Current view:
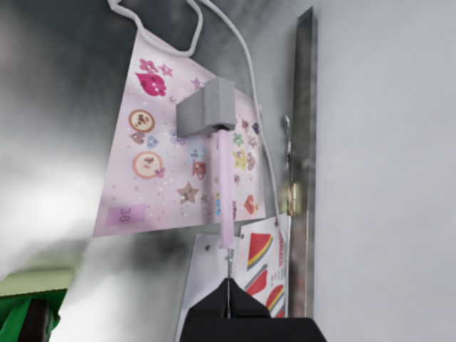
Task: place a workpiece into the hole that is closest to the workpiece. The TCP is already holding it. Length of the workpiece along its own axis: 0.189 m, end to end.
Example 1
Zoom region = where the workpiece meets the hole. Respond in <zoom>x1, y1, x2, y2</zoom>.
<zoom>170, 110, 270, 210</zoom>
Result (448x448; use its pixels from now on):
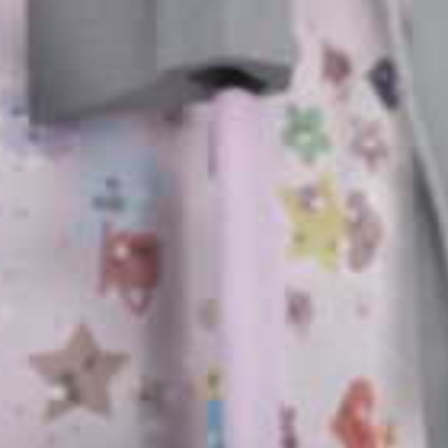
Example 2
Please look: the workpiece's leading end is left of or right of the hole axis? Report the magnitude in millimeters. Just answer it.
Right, 2.7 mm
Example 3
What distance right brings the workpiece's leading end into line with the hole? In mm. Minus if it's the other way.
-2.7
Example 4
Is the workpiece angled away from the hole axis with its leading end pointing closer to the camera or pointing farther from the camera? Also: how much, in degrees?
0.0°
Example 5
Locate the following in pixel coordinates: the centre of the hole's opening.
(228, 81)
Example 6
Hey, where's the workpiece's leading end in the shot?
(241, 93)
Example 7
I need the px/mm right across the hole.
4.8
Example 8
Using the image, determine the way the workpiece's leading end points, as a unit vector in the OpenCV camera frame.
[-0.03, -1.00, 0.03]
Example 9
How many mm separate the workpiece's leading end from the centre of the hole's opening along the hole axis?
1.7 mm
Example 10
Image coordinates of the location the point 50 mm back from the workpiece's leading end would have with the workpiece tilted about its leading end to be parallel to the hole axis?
(250, 327)
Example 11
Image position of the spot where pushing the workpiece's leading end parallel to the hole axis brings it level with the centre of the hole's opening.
(241, 85)
